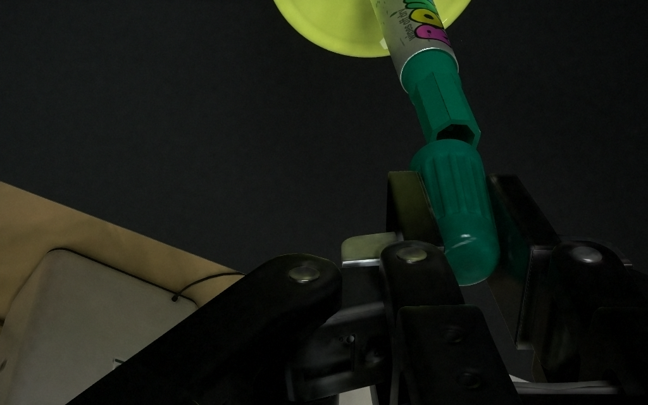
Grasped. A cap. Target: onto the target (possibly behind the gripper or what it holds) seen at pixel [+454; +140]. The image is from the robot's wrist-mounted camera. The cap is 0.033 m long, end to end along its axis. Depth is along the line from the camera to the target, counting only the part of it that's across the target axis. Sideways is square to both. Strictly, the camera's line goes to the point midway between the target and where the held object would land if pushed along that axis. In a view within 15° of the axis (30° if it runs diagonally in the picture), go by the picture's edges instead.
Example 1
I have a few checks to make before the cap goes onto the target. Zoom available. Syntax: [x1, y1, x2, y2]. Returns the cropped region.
[320, 50, 560, 290]
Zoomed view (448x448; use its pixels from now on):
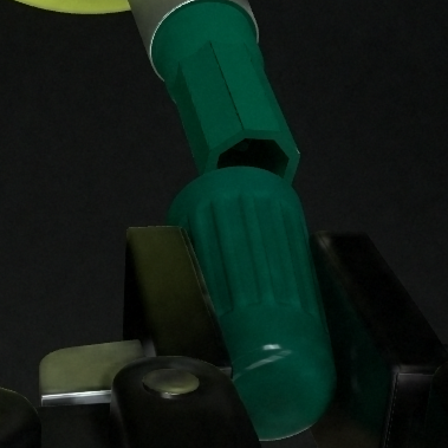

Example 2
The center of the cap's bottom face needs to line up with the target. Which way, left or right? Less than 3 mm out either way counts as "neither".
Right

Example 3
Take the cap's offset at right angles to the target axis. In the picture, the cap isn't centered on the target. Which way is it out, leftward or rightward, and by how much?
Leftward, 4.5 mm

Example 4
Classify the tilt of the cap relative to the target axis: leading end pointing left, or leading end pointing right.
Right

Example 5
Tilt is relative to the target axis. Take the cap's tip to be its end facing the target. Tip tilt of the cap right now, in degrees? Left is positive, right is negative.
-4°

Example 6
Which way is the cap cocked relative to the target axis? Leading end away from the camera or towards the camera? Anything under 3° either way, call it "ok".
Away

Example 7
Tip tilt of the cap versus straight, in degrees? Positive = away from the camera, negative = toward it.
+4°

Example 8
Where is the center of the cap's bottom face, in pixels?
(232, 222)

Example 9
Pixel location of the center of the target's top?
(251, 169)

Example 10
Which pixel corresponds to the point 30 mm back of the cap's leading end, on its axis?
(266, 384)

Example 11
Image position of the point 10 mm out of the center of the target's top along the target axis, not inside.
(268, 215)

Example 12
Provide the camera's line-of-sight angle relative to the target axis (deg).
39°

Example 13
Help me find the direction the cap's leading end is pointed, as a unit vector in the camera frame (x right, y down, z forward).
[0.00, -0.62, 0.78]

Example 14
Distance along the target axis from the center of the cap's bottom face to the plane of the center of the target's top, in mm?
9.5 mm

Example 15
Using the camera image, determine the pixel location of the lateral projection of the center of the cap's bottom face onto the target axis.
(267, 213)

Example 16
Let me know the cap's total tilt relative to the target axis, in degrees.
6°
